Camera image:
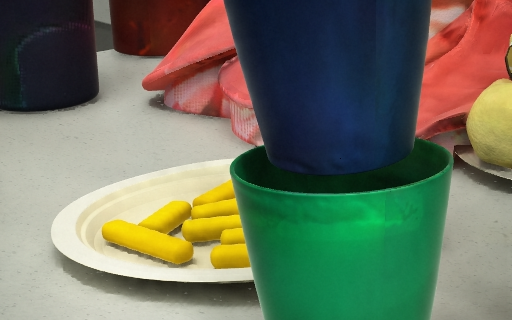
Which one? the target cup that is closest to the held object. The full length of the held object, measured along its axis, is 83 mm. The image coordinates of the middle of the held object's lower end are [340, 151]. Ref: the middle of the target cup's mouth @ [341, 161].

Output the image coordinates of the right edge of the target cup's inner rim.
[449, 156]
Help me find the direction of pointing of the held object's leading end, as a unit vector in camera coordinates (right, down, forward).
[0.09, 0.94, 0.32]
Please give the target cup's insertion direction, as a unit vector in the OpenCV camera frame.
[0.06, 0.96, 0.27]
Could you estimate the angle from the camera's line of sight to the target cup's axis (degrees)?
74.0 degrees
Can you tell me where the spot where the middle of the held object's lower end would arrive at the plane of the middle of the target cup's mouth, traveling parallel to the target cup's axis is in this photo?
[341, 161]
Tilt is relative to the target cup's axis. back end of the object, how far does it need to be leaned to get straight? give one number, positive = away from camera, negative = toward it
+2.9°
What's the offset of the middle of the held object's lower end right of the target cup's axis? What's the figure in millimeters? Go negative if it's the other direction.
0
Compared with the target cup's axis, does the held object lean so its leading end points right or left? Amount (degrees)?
Right, 1.9 degrees
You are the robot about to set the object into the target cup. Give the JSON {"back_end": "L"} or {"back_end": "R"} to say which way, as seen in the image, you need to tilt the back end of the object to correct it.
{"back_end": "R"}
